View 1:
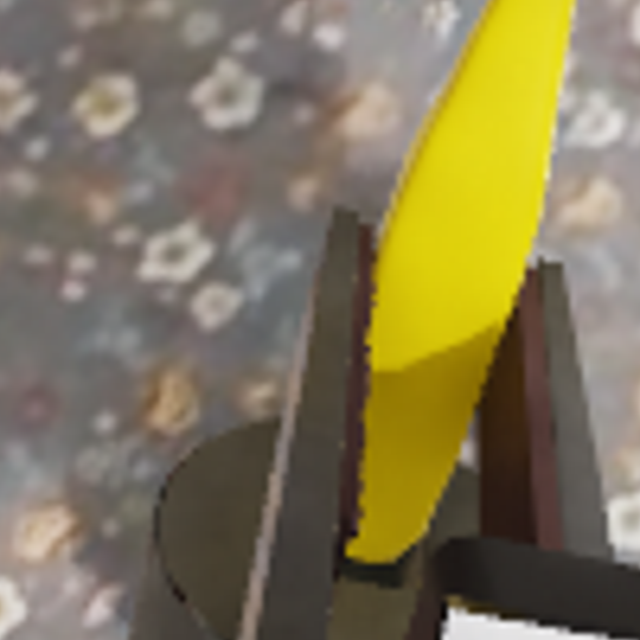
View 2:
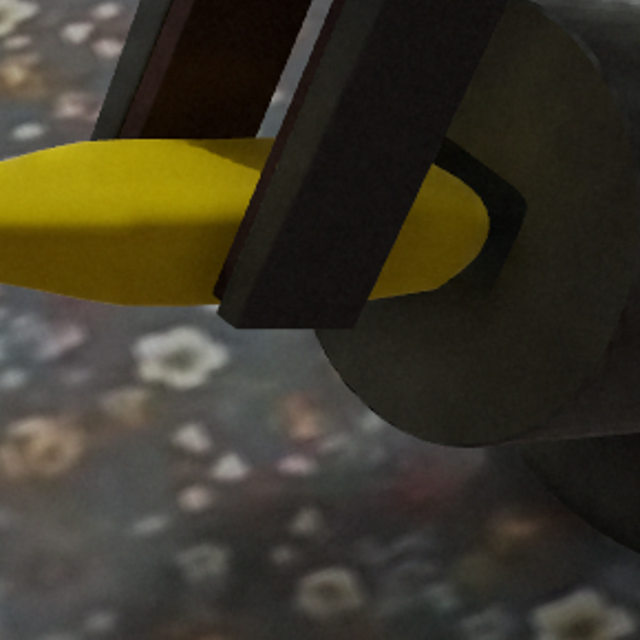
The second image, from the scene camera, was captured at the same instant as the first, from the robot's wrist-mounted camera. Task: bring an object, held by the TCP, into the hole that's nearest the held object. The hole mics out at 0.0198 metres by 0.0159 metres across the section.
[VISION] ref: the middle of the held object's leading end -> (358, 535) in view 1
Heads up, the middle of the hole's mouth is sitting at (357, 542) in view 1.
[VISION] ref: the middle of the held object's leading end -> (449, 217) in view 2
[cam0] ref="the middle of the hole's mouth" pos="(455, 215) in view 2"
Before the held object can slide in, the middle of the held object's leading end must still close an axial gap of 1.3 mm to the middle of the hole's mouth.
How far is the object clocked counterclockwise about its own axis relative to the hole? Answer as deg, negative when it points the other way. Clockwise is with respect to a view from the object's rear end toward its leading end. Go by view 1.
-1.8
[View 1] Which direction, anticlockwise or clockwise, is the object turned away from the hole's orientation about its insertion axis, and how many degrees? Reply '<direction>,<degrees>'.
clockwise,1.8
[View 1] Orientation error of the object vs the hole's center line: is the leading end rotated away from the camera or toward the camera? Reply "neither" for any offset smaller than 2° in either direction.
neither
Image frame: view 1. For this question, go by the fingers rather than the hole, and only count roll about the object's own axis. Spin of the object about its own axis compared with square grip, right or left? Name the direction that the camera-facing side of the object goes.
left
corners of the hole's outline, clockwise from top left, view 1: (297, 493), (424, 521), (420, 594), (285, 566)
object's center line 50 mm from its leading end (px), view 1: (450, 257)
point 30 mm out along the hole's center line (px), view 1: (410, 388)
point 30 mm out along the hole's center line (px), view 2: (293, 216)
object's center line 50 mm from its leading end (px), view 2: (166, 222)
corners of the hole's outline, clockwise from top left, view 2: (428, 122), (533, 201), (483, 310), (381, 229)
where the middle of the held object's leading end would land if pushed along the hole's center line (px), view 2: (456, 217)
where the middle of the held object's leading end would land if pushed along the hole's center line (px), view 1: (356, 541)
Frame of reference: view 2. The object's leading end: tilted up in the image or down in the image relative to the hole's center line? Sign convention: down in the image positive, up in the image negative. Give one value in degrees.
-0.5
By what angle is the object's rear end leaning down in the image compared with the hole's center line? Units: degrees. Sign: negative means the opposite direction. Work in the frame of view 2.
0.5
